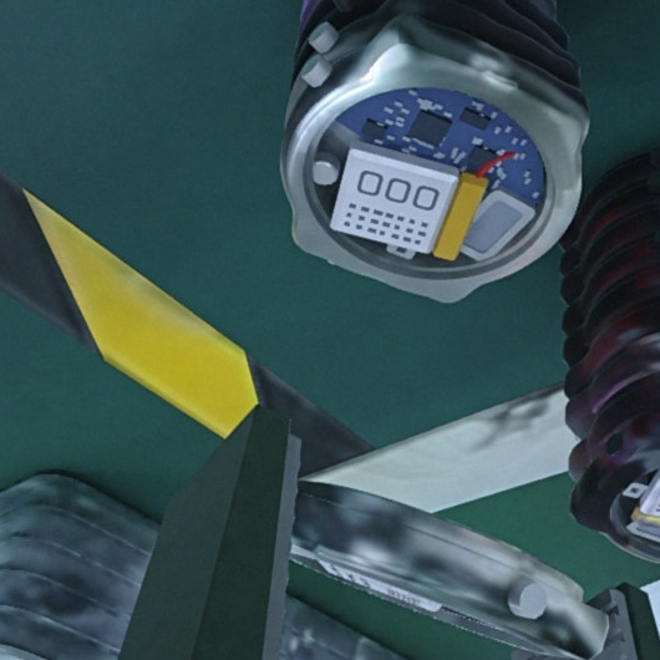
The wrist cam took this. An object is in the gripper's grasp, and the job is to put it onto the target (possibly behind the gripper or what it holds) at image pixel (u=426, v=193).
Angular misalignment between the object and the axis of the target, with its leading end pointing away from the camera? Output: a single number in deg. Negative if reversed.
-21
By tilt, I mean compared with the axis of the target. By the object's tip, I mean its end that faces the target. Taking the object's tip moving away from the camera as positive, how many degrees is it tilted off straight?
-21°
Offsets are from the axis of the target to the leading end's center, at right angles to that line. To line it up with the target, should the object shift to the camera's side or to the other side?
the camera's side
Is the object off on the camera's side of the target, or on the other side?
the other side
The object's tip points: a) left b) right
b
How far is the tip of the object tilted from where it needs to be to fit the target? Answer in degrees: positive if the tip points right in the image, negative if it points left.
+13°
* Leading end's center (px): (435, 535)
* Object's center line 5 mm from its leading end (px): (423, 570)
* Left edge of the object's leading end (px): (291, 482)
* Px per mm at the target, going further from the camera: 5.0
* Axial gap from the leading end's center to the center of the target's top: 44 mm
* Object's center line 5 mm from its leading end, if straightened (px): (432, 568)
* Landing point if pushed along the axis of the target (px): (459, 301)
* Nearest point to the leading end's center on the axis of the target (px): (390, 437)
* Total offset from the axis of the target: 24 mm
